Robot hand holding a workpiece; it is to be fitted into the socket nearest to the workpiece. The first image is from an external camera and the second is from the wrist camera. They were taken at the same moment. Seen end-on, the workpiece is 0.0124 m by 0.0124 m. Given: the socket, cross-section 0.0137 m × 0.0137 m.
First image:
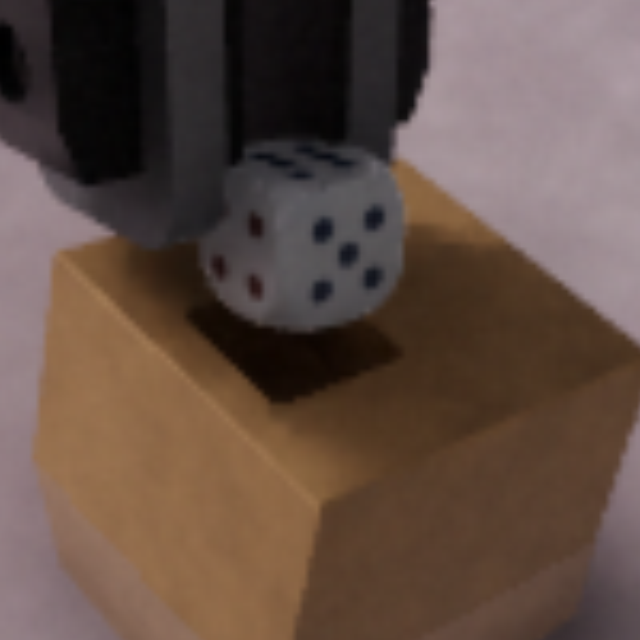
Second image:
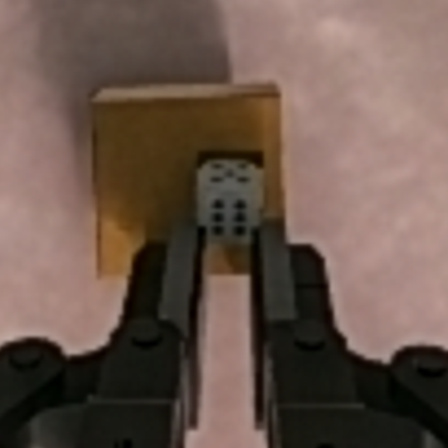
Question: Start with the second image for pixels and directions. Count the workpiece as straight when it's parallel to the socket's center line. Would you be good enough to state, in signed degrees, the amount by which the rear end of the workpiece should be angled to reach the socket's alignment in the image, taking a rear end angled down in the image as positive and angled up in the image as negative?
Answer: -16°

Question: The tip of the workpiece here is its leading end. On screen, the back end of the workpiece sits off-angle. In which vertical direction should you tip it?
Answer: Up
